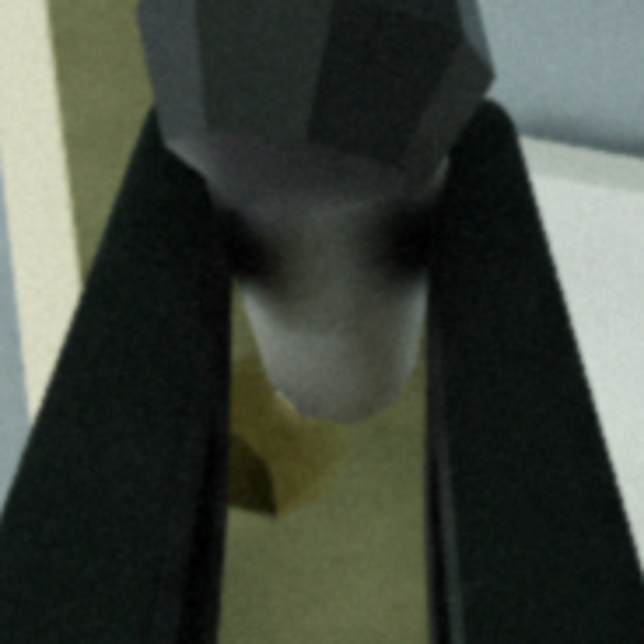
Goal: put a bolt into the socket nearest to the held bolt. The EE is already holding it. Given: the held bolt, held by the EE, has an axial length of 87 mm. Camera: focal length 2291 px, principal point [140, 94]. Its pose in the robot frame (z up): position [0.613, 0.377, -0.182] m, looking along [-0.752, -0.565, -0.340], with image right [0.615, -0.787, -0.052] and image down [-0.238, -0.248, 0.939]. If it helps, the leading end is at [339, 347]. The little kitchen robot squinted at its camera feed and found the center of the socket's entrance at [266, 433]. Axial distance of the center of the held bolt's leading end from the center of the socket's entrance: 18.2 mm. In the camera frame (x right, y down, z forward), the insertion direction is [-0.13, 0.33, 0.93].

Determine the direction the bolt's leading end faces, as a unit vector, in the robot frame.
[-0.72, -0.68, -0.10]

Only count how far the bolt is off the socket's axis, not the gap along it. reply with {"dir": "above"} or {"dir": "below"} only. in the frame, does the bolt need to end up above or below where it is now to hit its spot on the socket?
{"dir": "below"}

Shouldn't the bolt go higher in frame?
No

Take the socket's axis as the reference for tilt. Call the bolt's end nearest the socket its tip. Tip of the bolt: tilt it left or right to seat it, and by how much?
Left by 13°

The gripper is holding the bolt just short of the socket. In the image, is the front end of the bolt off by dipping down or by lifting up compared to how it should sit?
up

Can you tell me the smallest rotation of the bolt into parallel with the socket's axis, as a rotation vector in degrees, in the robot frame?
[-3, 5, -13]

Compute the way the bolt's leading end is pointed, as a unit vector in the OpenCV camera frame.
[0.10, 0.25, 0.96]

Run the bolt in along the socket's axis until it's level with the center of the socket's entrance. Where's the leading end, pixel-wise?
[290, 400]

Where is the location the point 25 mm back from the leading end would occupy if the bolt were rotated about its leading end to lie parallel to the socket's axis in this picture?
[426, 255]

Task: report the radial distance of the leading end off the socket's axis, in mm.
3.3 mm
